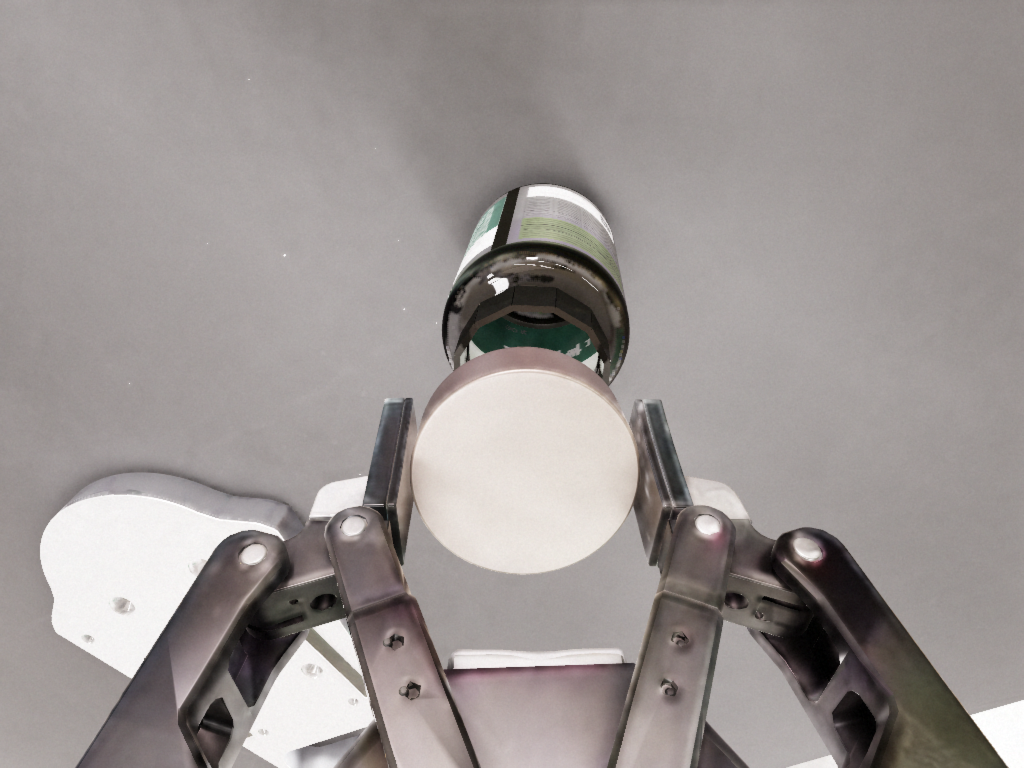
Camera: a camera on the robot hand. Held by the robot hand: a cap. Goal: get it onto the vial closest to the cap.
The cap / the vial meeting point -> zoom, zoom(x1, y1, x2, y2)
zoom(380, 180, 790, 590)
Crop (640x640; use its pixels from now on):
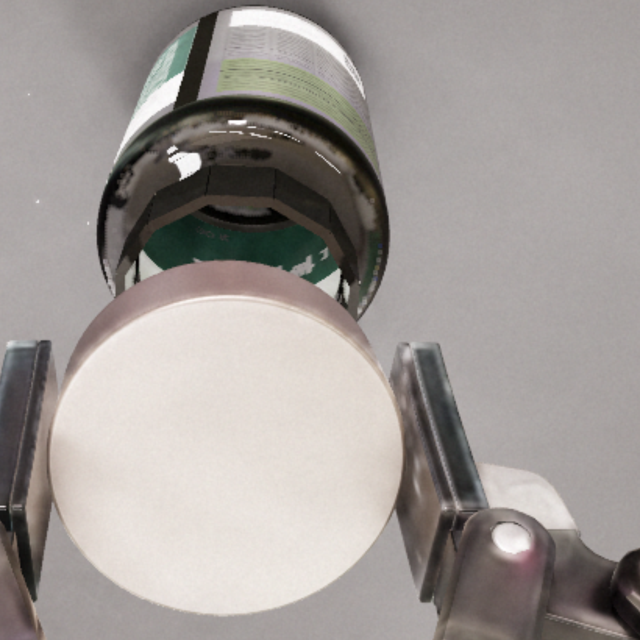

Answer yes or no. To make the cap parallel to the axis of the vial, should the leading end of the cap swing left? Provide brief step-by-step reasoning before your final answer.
Leading end at (222,414)
10 mm back along its center line: (224,442)
If it were straight, that would be at (219,451)
The difference has a component of 4.8 px right
At about 6.31 px/mm, that's 4.8 / 6.31 = 0.8 mm
Its rear end leans asin(0.8 / 10) = 5° that way, so its leading end points left
So: No

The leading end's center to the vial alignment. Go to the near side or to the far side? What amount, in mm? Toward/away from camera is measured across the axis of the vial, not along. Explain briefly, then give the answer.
Leading end at (222,414), vial at (235,307)
Gap along the axis ≈ 32.8 mm
Pushed straight on, it lands at (232,316)
Its miss has a component of 8.9 px to the far side
Scale that way ≈ 4.47 px/mm
Offset = 8.9 / 4.47 = 2.0 mm
So: 2.0 mm to the near side

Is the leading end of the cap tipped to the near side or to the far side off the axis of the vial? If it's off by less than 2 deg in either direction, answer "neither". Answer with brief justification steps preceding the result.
Leading end at (222,414)
10 mm back along its center line: (224,442)
If it were straight, that would be at (219,451)
The difference has a component of 9.0 px to the near side
At about 5.05 px/mm, that's 9.0 / 5.05 = 1.8 mm
Its rear end leans asin(1.8 / 10) = 10° that way, so its leading end points to the far side
So: Far side
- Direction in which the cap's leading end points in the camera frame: [-0.02, -0.35, 0.94]
